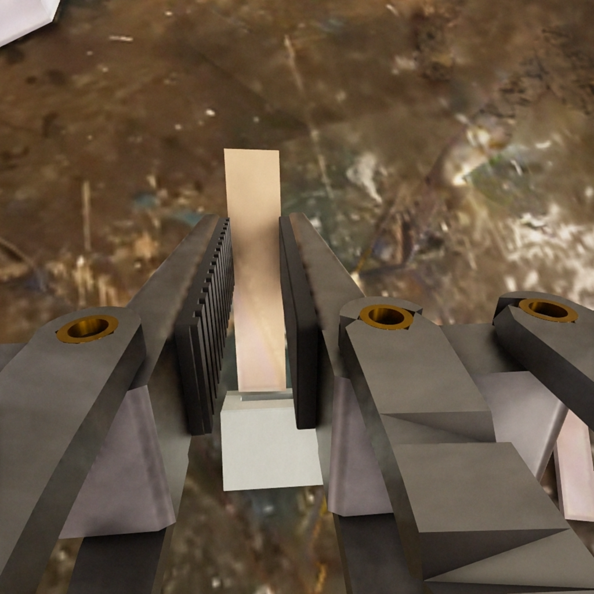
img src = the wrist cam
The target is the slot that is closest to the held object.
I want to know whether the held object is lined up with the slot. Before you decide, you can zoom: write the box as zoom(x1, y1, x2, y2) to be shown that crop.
zoom(180, 250, 420, 490)
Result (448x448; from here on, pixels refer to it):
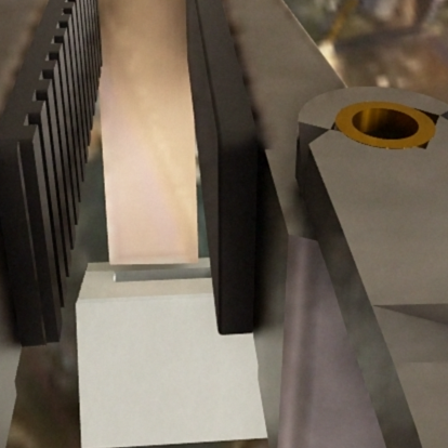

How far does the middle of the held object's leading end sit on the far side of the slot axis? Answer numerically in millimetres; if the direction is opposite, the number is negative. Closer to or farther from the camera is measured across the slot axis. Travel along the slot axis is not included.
1.9

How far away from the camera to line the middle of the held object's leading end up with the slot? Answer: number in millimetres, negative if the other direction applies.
-1.9

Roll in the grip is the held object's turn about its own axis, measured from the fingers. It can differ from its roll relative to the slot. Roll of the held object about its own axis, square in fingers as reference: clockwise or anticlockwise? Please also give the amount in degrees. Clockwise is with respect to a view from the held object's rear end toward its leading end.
2.0° clockwise

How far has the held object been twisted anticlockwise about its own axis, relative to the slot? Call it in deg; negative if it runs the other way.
-2.0

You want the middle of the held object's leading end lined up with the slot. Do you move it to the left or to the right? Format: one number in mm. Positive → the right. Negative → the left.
1.9

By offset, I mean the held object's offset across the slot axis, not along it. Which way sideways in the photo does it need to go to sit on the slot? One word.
right

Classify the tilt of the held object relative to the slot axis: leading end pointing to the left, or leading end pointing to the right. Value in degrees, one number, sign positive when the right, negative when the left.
0.6

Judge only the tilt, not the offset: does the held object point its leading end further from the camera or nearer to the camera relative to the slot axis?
further

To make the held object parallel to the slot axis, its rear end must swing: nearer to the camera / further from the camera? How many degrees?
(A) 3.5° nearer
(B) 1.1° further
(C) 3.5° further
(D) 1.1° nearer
C

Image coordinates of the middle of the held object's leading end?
(154, 261)

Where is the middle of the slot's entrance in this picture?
(165, 274)

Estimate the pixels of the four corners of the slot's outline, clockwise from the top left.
(114, 271), (215, 267), (218, 277), (113, 282)

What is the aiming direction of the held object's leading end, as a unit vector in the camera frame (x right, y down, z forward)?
[0.02, 0.98, 0.17]

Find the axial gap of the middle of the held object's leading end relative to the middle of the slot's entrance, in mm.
1.7

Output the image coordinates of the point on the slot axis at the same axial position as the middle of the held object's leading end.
(165, 264)

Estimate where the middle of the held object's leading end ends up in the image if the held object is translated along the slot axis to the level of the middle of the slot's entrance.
(154, 271)
